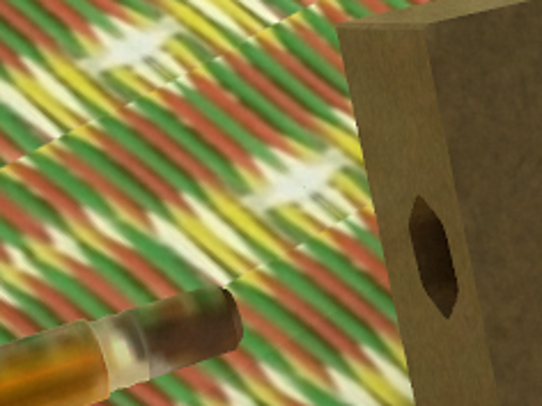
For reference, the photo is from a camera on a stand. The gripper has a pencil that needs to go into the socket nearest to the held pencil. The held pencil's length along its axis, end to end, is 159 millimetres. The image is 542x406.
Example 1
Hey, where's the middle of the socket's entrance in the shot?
x=433, y=257
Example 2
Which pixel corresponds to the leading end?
x=233, y=313
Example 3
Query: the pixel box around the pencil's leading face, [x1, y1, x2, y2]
[220, 280, 247, 347]
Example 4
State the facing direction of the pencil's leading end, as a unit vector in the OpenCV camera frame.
[0.90, -0.29, 0.33]
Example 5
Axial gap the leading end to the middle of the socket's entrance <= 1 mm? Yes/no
no
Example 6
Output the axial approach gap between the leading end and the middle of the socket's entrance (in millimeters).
23.3 mm
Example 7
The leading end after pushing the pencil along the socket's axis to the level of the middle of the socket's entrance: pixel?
x=455, y=256
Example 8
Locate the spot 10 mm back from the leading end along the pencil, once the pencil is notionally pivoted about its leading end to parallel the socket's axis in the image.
x=134, y=339
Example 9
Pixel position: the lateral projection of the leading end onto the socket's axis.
x=216, y=313
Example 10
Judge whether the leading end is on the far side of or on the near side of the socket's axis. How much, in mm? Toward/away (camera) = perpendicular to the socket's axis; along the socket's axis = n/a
near side, 7.6 mm
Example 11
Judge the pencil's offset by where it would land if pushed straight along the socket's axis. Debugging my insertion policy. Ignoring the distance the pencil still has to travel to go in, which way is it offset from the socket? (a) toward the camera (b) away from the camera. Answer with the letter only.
a
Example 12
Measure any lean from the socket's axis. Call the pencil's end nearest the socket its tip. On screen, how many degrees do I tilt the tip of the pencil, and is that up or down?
3°, down
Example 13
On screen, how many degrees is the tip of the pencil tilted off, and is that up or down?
3°, up
